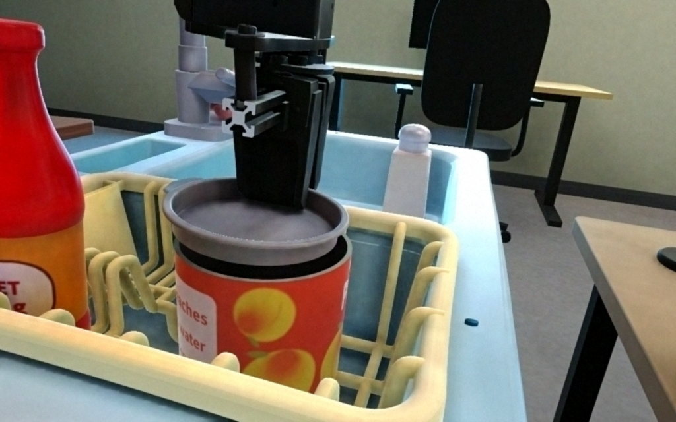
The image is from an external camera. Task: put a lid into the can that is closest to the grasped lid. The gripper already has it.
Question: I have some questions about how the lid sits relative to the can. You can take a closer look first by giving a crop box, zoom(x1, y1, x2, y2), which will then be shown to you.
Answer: zoom(60, 60, 400, 400)
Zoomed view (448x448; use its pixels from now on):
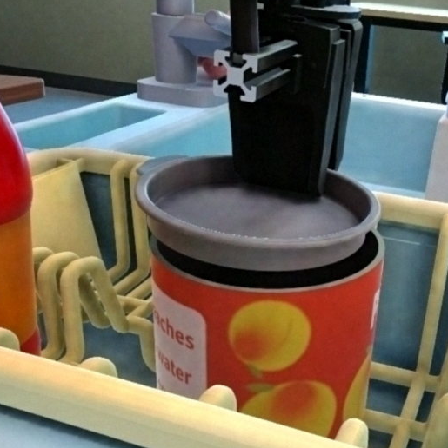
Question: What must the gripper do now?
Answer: Swing the lid's upper end 3.5° left, pivoting on its leading end. Move the lid 3.1 mm right and 2.1 mm toward the camera. Then slide it straight in.
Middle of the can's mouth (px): (270, 237)
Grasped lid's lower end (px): (259, 220)
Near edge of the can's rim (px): (270, 290)
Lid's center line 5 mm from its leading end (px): (261, 203)
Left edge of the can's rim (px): (157, 235)
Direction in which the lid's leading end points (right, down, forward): [-0.15, 0.93, 0.34]
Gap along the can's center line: 4.2 mm
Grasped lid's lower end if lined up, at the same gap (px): (271, 223)
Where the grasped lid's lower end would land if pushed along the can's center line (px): (259, 234)
